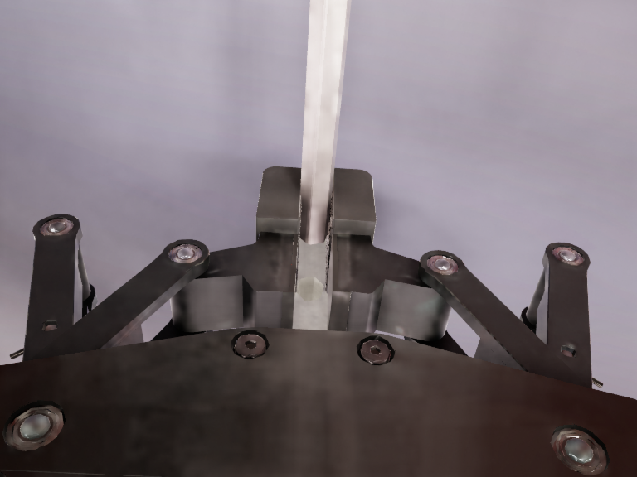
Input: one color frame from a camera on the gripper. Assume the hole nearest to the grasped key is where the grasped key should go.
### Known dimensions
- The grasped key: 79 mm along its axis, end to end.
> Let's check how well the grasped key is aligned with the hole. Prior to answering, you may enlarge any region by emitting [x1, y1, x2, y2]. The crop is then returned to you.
[180, 90, 460, 370]
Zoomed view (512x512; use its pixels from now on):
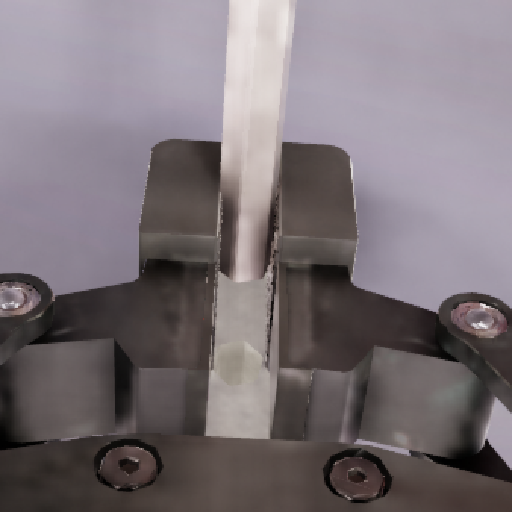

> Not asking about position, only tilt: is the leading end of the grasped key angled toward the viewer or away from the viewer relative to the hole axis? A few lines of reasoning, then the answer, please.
Leading end at (242, 265)
20 mm back along its center line: (254, 118)
If it were straight, that would be at (251, 160)
The difference has a component of 46.5 px away from the viewer
At about 8.49 px/mm, that's 46.5 / 8.49 = 5.5 mm
Its rear end leans asin(5.5 / 20) = 16° that way, so its leading end points toward the viewer
Answer: Toward

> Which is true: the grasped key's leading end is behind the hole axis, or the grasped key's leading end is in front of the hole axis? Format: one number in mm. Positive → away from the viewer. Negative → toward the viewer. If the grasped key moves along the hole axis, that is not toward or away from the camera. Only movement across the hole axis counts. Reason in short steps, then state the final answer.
Leading end at (242, 265), hole at (237, 363)
Gap along the axis ≈ 34.1 mm
Pushed straight in, it lands at (232, 388)
Its miss has a component of 26.0 px toward the viewer
Scale that way ≈ 6.63 px/mm
Offset = 26.0 / 6.63 = 3.9 mm
Answer: -3.9

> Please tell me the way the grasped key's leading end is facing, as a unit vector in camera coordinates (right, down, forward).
[-0.06, 0.71, 0.70]

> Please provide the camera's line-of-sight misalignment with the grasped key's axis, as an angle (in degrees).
46°

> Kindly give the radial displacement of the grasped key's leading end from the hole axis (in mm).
3.9 mm
